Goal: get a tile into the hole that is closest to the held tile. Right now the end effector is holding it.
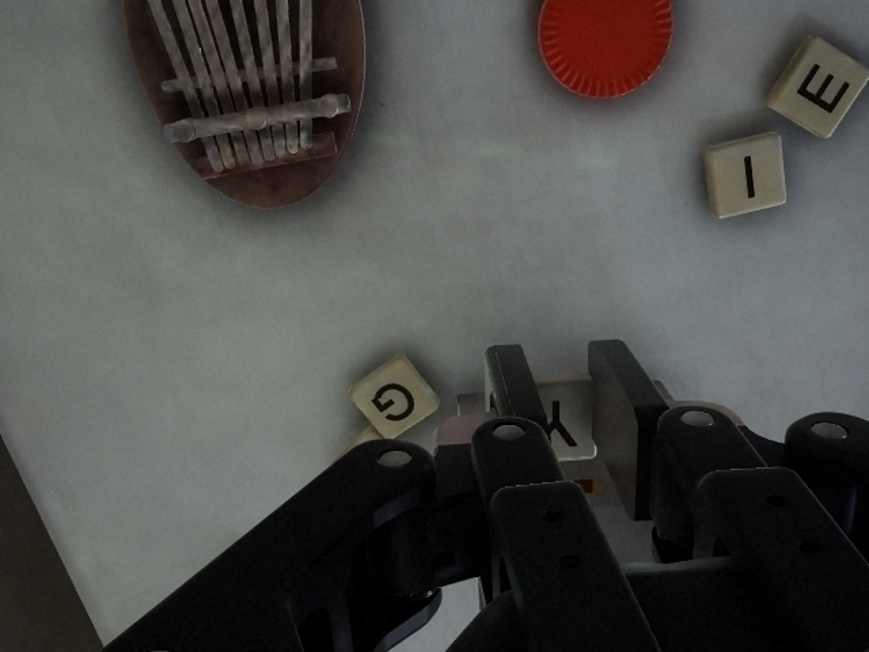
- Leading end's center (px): x=551, y=458
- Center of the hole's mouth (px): x=550, y=488
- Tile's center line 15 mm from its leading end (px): x=552, y=396
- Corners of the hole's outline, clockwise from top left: x=503, y=485, x=593, y=478, x=598, y=492, x=506, y=498
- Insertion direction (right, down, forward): [0.06, 0.94, 0.33]
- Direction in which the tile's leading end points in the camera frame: [0.04, 0.93, 0.36]
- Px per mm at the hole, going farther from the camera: 2.3
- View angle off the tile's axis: 60 degrees
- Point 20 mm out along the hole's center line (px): x=549, y=407
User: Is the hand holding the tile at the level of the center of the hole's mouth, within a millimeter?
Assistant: No
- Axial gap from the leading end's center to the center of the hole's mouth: 9.2 mm
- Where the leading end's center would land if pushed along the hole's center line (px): x=552, y=494
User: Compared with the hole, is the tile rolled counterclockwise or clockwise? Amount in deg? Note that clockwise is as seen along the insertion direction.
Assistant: Counterclockwise, 1 degree
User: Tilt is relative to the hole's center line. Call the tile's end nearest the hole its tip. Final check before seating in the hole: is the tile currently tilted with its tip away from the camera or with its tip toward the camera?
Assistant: It is tilted with its tip 2° away from the camera.
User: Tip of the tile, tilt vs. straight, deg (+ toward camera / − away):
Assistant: -2°
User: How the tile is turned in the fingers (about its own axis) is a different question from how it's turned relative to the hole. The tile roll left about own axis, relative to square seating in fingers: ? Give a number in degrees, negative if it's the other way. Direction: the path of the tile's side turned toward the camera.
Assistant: -1
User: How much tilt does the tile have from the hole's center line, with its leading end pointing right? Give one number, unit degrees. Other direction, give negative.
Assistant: -1
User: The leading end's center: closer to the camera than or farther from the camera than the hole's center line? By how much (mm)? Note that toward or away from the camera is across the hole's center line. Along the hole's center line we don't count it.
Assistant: Closer, 2.7 mm
